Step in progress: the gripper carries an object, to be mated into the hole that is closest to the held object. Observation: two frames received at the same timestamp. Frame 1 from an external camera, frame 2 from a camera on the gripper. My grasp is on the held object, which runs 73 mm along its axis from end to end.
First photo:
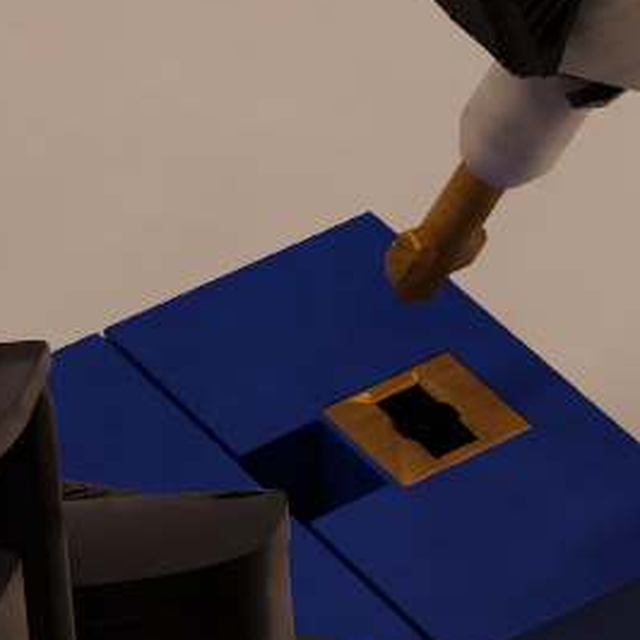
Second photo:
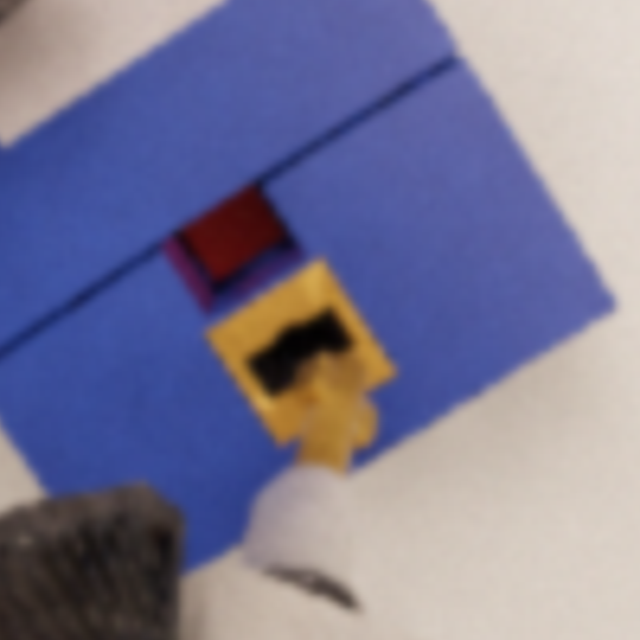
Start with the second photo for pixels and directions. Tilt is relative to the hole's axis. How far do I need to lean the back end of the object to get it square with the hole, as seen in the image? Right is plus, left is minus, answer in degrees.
10°

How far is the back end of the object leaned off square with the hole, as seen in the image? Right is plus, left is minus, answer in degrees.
-10°

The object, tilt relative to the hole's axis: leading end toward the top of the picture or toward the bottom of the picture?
up

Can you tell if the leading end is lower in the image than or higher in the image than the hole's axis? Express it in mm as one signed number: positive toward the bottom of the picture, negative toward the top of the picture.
-1

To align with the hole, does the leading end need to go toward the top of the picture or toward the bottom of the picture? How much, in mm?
down, 1 mm
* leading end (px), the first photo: (405, 294)
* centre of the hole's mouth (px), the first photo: (426, 417)
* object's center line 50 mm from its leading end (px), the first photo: (588, 15)
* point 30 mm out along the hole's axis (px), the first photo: (410, 211)
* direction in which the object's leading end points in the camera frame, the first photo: [-0.42, 0.61, 0.68]
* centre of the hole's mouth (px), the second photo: (300, 353)
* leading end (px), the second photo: (346, 360)
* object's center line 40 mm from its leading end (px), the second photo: (290, 588)
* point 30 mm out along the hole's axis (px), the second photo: (304, 395)
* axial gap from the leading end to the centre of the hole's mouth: 14 mm
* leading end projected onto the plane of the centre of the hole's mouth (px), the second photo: (342, 342)
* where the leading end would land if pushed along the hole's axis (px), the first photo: (413, 390)
